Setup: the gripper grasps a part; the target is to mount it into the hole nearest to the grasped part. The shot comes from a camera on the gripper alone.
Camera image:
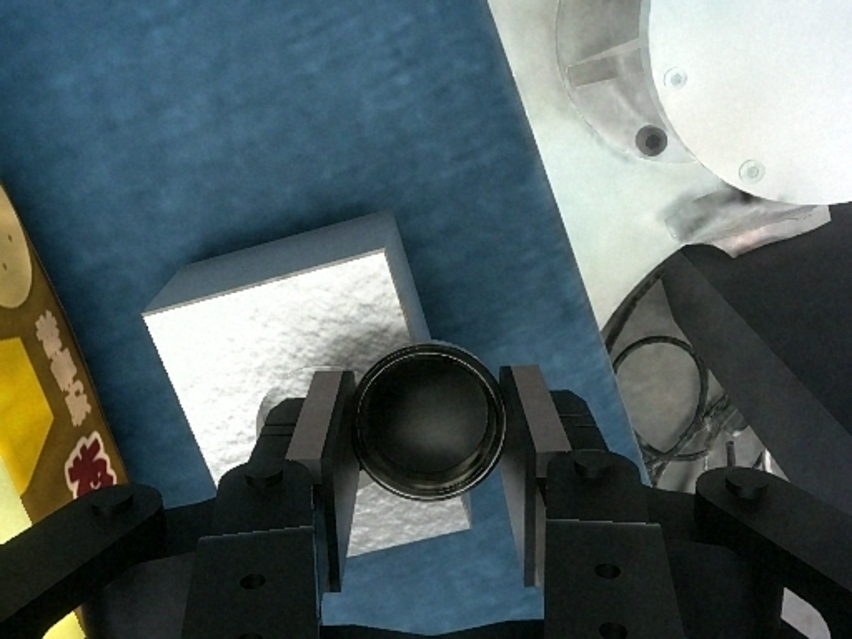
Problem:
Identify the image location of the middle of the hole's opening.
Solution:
(328, 431)

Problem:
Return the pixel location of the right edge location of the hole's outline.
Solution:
(401, 440)

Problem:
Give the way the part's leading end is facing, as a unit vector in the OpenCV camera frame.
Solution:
[0.00, -0.09, 1.00]

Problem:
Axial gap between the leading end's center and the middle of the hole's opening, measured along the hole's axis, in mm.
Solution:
6 mm

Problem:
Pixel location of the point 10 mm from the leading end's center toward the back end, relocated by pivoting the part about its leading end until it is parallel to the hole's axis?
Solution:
(428, 437)

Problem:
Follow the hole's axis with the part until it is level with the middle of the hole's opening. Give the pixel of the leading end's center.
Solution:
(428, 396)

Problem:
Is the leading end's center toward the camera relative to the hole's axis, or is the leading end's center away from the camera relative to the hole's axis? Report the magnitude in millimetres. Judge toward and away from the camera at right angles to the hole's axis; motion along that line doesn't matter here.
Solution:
10 mm toward

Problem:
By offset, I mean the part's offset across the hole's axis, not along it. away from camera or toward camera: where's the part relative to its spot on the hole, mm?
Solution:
toward camera, 10 mm

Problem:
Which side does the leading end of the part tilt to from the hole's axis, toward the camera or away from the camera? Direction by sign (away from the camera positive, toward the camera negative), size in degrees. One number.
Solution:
16

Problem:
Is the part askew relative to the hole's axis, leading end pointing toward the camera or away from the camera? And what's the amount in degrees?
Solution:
16° away

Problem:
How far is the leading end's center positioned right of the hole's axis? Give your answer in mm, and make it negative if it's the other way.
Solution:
18

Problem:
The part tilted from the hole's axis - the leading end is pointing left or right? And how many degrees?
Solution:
2° right

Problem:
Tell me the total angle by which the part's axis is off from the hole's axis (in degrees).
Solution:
16
